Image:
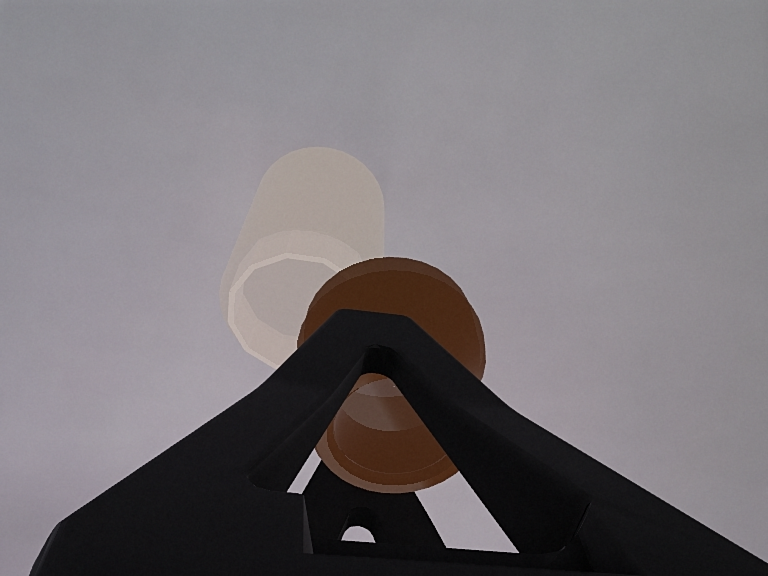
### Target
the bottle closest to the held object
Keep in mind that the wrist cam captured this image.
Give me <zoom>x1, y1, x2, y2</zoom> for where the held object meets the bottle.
<zoom>130, 106, 600, 576</zoom>
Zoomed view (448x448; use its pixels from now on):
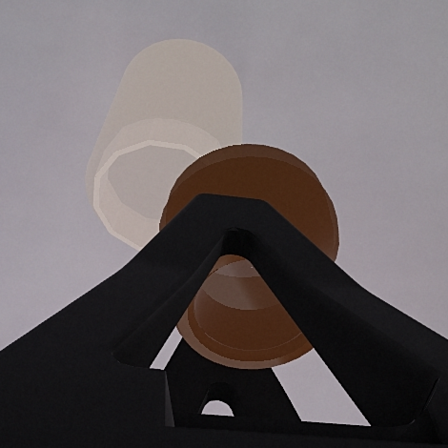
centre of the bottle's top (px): (161, 200)
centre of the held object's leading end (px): (247, 214)
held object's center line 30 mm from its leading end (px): (254, 299)
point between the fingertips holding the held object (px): (224, 271)
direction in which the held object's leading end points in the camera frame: [-0.05, -0.51, 0.86]
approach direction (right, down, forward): [0.00, -0.52, 0.86]
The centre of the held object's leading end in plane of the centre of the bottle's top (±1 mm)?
no
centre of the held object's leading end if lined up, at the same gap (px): (157, 222)
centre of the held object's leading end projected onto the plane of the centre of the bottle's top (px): (246, 193)
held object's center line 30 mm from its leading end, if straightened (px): (247, 300)
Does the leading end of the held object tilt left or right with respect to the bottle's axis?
left
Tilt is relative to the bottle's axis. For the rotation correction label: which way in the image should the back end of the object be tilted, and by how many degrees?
Left, 3°
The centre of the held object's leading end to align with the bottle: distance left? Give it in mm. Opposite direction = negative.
21
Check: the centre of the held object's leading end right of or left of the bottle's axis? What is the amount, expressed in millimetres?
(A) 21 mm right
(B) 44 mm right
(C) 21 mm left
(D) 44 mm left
A
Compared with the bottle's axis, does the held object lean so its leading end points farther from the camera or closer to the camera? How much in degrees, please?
farther, 1°
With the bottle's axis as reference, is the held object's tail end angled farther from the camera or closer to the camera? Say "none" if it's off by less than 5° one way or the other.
none
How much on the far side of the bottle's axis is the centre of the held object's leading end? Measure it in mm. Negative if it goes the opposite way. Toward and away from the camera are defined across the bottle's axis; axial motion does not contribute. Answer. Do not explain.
-5
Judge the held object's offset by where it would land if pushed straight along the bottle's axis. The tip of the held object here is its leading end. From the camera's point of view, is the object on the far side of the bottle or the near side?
The near side
